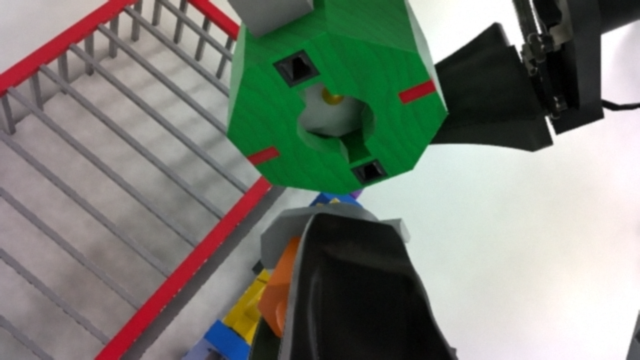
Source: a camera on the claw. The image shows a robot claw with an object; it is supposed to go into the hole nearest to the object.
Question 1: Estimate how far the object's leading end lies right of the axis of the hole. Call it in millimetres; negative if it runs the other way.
0.5

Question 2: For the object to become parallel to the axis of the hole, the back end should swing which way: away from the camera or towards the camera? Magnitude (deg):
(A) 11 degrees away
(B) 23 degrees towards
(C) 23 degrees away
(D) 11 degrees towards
A

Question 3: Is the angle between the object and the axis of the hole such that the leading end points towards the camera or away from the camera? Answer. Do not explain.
Away
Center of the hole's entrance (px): x=336, y=125
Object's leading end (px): x=349, y=230
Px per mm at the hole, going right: 3.1
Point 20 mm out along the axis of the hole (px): x=341, y=172
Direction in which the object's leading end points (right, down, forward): [0.34, -0.62, 0.71]
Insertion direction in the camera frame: [-0.06, -0.76, 0.65]
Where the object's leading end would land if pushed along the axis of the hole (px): x=338, y=130
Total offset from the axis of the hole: 2.3 mm
